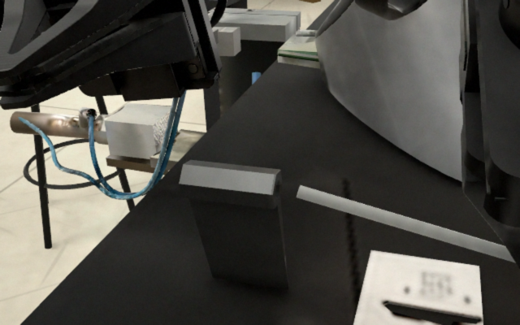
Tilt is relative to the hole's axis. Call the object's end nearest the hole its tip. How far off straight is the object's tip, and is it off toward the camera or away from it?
14°, toward the camera
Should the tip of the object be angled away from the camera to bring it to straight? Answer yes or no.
yes
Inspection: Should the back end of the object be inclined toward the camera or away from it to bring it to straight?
The back end should be inclined 14° toward the camera.
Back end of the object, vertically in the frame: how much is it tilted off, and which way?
10°, down
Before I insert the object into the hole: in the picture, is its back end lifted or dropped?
Dropped
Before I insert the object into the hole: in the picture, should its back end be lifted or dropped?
Lifted
